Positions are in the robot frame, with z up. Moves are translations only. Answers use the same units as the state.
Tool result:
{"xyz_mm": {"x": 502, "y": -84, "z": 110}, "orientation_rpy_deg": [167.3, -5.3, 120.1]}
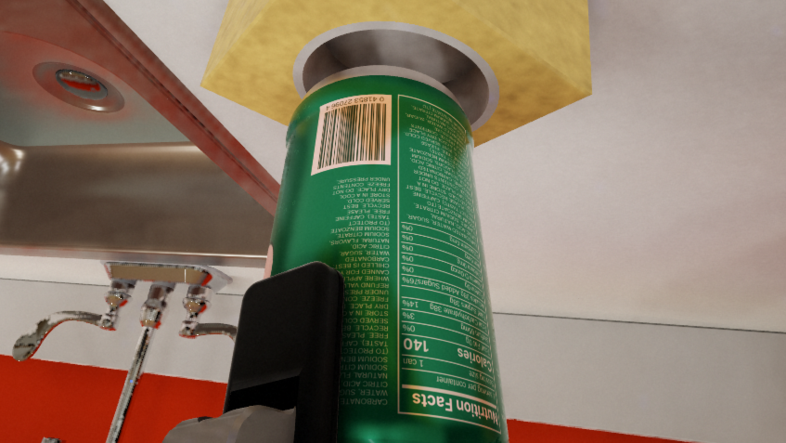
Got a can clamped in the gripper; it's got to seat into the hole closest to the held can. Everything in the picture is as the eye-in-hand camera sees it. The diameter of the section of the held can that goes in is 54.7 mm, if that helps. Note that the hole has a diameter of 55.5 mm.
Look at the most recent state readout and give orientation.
[167.3, -5.3, 120.1]
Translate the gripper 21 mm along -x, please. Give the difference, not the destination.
{"x": -21, "y": 0, "z": 0}
